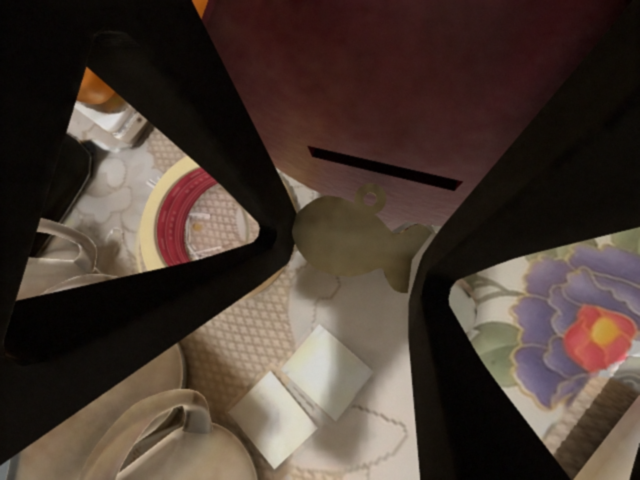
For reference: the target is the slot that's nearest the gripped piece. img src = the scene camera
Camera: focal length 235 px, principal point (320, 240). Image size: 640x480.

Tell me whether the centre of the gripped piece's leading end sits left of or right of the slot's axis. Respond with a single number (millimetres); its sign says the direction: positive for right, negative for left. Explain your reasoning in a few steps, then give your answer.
Leading end at (374, 184), slot at (378, 167)
Gap along the axis ≈ 5.4 mm
Pushed straight in, it lands at (380, 167)
Its miss has a component of 1.9 px right
Scale that way ≈ 3.37 px/mm
Offset = 1.9 / 3.37 = 0.6 mm
=> 0.6

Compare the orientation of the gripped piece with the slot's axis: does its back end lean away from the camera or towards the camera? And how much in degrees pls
Away, 14°

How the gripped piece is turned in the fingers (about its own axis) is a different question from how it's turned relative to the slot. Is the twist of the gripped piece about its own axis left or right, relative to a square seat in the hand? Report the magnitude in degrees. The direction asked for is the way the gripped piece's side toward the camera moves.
Right, 10°

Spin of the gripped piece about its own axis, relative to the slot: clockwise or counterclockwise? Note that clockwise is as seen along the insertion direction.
Clockwise
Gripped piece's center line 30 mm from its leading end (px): (345, 277)
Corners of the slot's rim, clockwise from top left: (306, 145), (463, 181), (454, 191), (312, 156)
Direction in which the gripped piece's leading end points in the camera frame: [0.28, -0.95, -0.14]
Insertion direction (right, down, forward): [0.34, -0.94, 0.09]
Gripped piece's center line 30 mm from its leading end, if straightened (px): (341, 280)
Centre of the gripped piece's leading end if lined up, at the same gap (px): (372, 184)
